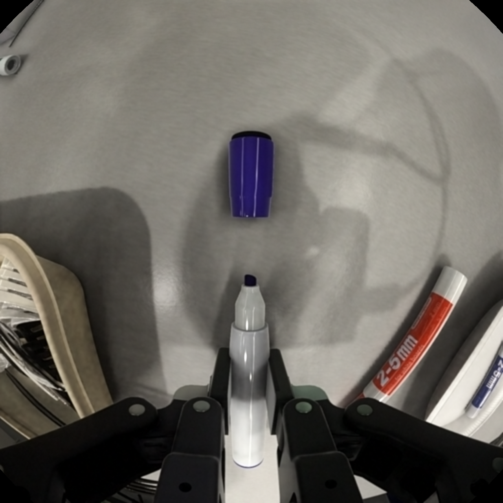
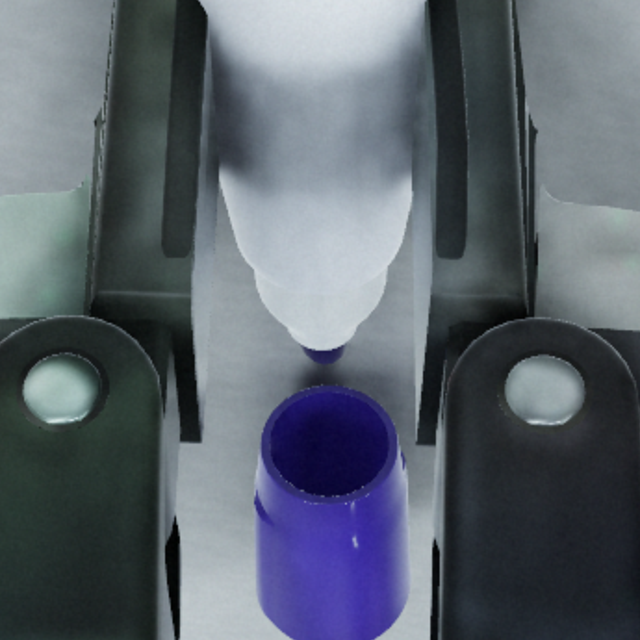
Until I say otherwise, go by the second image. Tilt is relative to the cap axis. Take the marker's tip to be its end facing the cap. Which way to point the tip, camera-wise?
Toward the camera.
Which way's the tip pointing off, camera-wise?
Away from the camera.
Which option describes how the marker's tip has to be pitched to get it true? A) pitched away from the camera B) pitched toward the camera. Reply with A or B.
B
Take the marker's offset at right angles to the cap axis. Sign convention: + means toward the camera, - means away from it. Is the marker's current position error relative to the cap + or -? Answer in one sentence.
The error is +.
